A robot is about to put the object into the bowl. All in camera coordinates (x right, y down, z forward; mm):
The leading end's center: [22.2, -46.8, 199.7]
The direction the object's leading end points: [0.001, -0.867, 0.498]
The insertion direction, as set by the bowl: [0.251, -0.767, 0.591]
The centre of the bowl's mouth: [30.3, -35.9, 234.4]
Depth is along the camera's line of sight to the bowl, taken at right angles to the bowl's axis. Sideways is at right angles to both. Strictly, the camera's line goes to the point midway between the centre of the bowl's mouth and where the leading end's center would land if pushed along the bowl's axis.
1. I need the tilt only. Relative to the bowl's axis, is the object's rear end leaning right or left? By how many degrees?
right, 15°

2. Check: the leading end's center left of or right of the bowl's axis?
left

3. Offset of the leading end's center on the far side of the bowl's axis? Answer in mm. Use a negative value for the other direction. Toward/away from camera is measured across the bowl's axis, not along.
-33.4

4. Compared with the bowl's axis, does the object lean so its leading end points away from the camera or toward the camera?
toward
